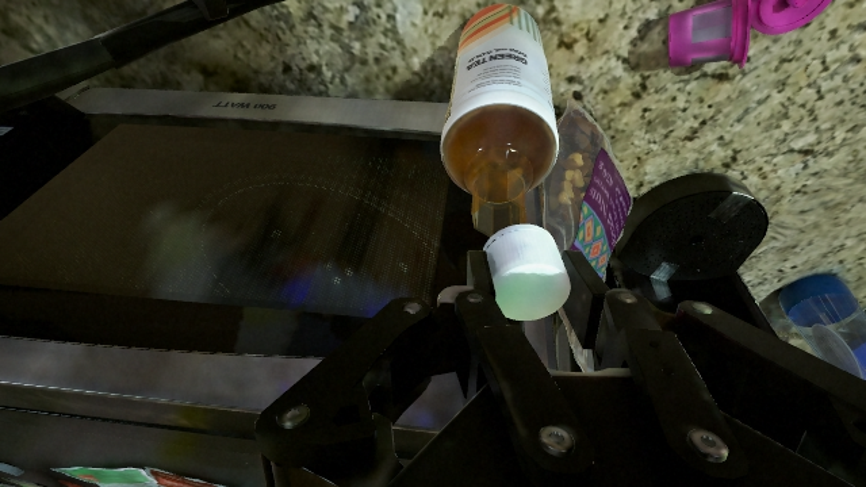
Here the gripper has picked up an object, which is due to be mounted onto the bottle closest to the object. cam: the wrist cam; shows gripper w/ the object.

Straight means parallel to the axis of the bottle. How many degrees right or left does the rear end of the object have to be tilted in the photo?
5° left.

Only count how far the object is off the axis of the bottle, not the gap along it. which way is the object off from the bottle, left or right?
right

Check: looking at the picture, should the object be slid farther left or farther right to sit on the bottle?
Farther left

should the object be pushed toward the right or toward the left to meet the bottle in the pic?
toward the left

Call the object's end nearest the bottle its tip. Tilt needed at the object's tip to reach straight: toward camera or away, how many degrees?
Toward, 5°

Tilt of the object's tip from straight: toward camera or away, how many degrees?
Away, 5°
